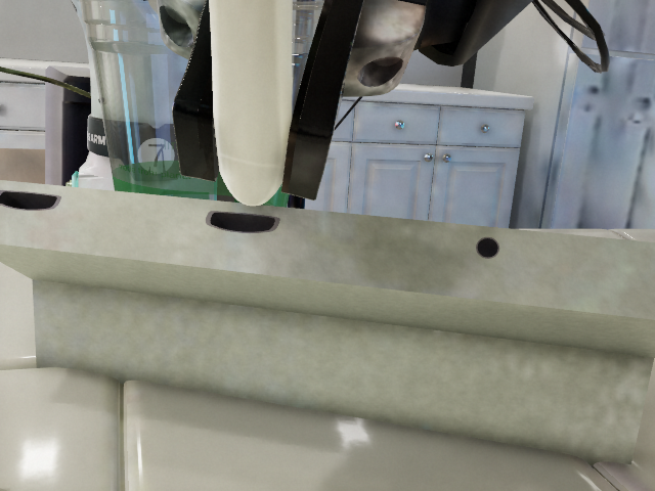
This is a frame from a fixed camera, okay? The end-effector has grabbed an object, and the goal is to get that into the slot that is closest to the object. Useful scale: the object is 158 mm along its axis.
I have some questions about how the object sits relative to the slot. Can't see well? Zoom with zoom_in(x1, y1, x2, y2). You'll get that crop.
zoom_in(90, 40, 390, 340)
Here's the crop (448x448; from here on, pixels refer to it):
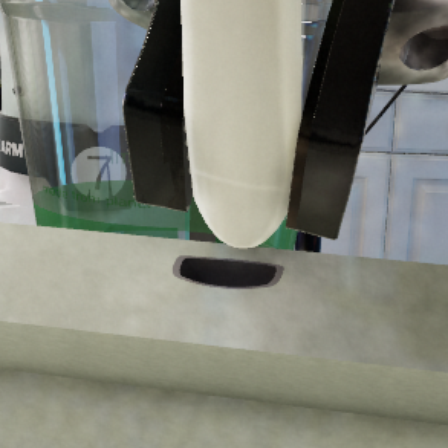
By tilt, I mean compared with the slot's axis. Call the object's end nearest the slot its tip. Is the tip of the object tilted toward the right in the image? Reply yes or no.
no
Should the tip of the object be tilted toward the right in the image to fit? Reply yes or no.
yes
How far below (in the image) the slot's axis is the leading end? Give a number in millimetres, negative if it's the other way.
-1.1
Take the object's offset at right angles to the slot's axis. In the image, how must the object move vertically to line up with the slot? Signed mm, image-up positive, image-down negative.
-1.1 mm
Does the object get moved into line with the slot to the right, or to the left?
left
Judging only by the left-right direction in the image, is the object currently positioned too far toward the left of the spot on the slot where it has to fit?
No
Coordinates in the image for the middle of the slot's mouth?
(226, 273)
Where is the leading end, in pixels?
(240, 243)
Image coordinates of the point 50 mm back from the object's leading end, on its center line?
(241, 37)
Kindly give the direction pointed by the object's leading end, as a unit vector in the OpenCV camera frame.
[-0.11, 0.34, 0.94]
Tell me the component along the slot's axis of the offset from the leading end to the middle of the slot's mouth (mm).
8.1 mm
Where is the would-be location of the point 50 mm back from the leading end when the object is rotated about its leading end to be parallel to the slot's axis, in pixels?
(111, 32)
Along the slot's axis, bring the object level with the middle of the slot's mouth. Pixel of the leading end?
(254, 265)
